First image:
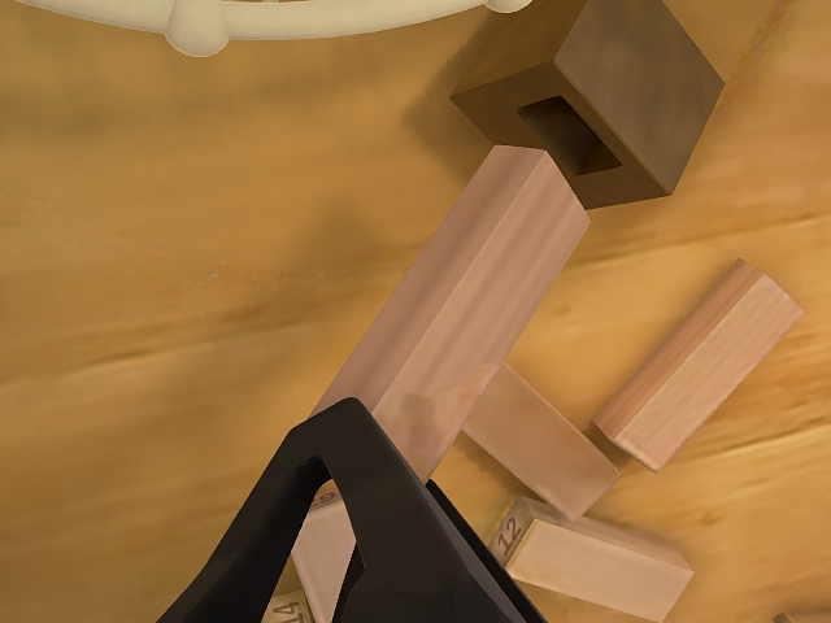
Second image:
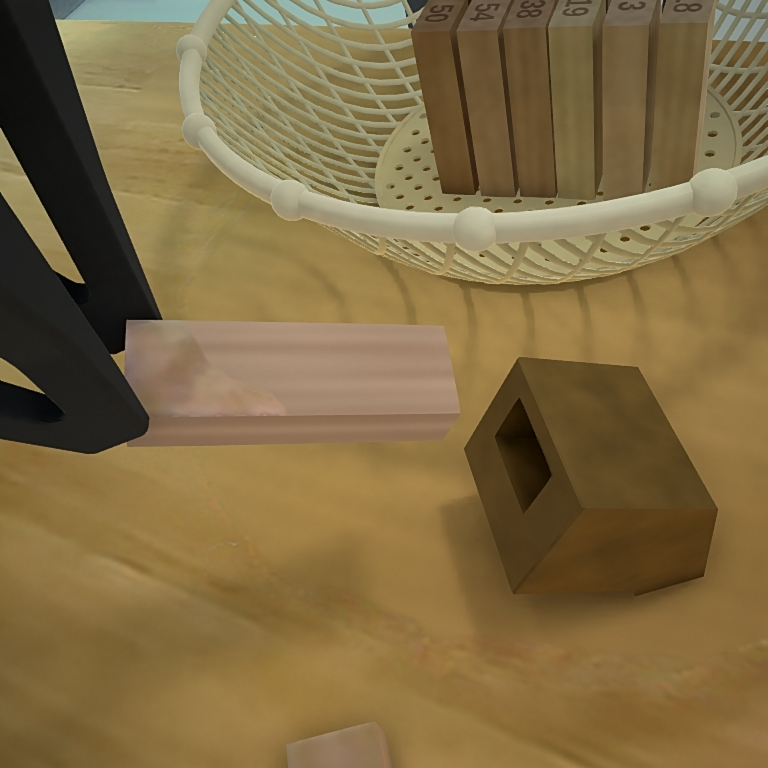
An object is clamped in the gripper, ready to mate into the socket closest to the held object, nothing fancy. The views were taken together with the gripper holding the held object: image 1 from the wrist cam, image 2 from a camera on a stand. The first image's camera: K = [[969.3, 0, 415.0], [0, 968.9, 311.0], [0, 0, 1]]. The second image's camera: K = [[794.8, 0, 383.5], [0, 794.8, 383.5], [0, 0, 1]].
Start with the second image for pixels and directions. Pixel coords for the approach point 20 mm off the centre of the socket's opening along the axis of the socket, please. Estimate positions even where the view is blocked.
[443, 451]
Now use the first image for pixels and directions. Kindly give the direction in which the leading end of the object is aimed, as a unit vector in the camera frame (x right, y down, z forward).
[0.54, -0.80, 0.28]
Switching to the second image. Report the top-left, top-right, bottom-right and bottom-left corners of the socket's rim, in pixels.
[519, 395], [552, 475], [523, 515], [494, 436]
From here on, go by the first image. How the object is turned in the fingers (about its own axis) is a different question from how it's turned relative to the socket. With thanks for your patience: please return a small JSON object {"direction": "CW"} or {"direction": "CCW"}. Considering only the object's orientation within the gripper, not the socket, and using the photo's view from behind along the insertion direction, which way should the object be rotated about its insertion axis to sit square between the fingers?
{"direction": "CCW"}
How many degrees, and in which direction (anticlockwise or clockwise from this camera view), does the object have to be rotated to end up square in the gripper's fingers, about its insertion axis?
8°, anticlockwise
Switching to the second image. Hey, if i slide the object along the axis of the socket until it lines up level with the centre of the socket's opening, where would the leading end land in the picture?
[534, 389]
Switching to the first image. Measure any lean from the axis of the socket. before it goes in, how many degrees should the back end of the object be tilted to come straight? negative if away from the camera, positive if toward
+5°
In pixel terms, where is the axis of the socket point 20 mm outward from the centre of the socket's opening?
[530, 206]
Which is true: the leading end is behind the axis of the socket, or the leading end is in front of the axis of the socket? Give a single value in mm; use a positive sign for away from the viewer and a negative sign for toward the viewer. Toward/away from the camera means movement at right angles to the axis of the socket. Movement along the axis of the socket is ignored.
-15.9
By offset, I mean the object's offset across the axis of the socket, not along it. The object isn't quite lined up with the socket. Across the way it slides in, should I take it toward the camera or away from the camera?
away
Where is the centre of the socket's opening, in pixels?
[568, 137]
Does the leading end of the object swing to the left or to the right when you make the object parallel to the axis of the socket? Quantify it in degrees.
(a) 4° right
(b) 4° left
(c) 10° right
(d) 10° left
b
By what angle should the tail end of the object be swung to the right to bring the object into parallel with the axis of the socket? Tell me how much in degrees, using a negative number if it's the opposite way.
4
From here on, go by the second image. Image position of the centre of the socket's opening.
[521, 454]
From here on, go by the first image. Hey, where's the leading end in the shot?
[544, 182]
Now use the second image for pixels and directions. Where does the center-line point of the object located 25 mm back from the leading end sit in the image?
[331, 383]
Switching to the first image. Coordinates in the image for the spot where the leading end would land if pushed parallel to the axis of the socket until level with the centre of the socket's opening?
[590, 98]
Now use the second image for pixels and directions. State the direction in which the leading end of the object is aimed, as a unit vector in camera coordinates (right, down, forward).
[0.96, 0.00, 0.27]
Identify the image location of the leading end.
[443, 383]
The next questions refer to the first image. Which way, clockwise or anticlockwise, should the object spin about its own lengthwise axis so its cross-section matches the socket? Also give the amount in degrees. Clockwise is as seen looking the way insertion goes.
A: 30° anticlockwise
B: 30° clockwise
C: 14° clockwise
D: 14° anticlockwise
D
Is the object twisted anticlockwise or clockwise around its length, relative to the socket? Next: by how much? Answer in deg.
14° clockwise
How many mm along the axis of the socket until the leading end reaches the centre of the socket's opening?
22.9 mm
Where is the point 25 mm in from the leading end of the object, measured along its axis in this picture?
[479, 281]
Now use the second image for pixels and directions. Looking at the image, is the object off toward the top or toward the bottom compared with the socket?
It's off toward the top of the image.
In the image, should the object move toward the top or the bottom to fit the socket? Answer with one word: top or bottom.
bottom
